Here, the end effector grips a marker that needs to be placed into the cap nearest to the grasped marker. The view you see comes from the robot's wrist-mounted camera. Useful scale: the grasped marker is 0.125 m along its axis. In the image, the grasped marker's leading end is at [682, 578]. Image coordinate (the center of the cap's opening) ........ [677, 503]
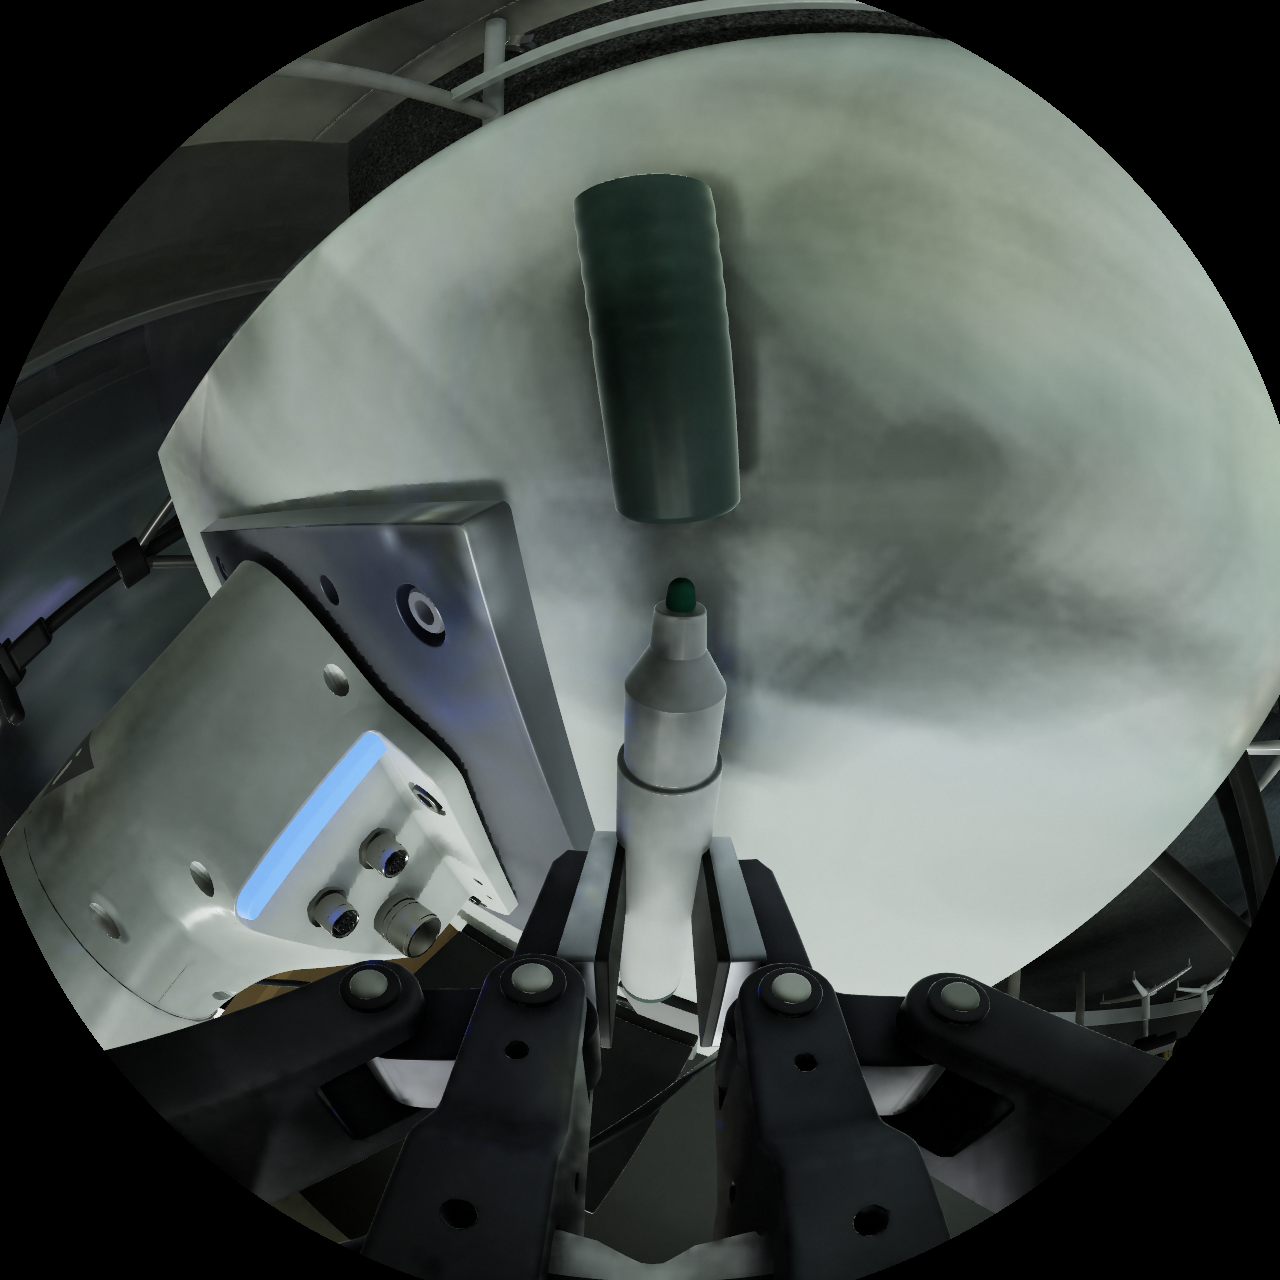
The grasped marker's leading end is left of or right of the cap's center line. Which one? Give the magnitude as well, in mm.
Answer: 0.3 mm left
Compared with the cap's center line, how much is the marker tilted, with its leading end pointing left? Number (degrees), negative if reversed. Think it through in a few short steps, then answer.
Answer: Leading end at [682, 578]
50 mm back along its center line: [663, 835]
If it were straight, that would be at [696, 804]
The difference has a component of 33.2 px left
At about 5.14 px/mm, that's 33.2 / 5.14 = 6.5 mm
Its tail end leans asin(6.5 / 50) = 7° that way, so its leading end points right
Final answer: -7
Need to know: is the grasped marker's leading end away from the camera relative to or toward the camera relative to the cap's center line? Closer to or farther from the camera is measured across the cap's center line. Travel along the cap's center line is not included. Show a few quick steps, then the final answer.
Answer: Leading end at [682, 578], cap at [677, 503]
Gap along the axis ≈ 8.2 mm
Pushed straight in, it lands at [677, 520]
Its miss has a component of 16.9 px toward the camera
Scale that way ≈ 2.48 px/mm
Offset = 16.9 / 2.48 = 6.8 mm
Final answer: Toward
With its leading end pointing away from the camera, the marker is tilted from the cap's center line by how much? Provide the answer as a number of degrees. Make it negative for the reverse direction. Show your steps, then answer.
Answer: Leading end at [682, 578]
50 mm back along its center line: [663, 835]
If it were straight, that would be at [696, 804]
The difference has a component of 32.5 px toward the camera
At about 4.21 px/mm, that's 32.5 / 4.21 = 7.7 mm
Its tail end leans asin(7.7 / 50) = 9° that way, so its leading end points away from the camera
Final answer: 9
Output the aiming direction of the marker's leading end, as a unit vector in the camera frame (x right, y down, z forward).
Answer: [0.02, -0.90, -0.44]
